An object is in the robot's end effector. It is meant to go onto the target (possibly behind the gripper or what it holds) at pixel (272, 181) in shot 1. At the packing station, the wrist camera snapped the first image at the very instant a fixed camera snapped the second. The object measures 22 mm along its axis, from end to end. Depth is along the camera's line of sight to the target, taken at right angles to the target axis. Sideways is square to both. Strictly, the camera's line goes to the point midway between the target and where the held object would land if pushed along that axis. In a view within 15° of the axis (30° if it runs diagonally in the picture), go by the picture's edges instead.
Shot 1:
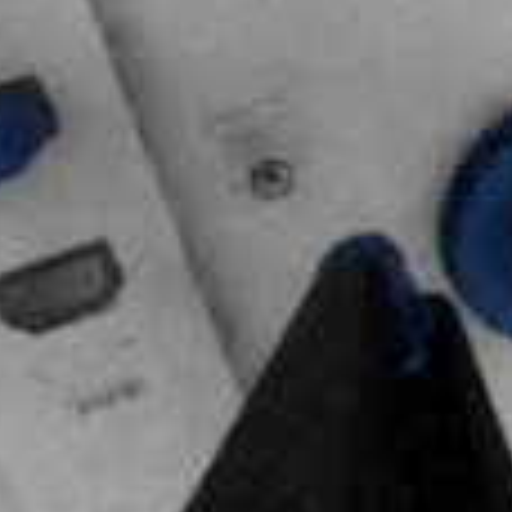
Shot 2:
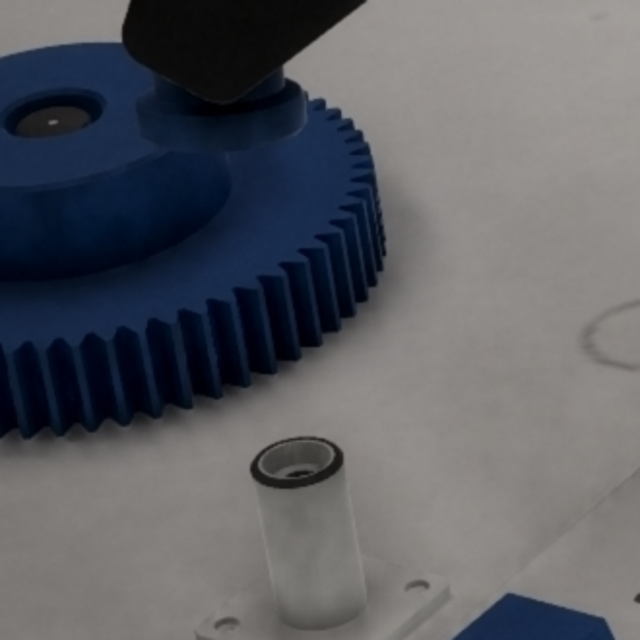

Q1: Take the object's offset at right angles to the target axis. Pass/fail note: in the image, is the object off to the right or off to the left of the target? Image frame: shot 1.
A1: Off to the right
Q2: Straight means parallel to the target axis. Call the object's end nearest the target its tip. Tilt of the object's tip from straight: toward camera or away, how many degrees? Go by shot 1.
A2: Toward, 11°
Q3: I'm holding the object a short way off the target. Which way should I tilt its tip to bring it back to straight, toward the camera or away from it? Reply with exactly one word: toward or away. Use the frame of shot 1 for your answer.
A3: away
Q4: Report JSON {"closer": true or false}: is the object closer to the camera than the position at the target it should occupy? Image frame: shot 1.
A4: {"closer": false}
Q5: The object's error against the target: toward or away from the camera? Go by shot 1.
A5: Away
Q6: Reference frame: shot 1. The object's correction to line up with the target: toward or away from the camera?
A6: Toward
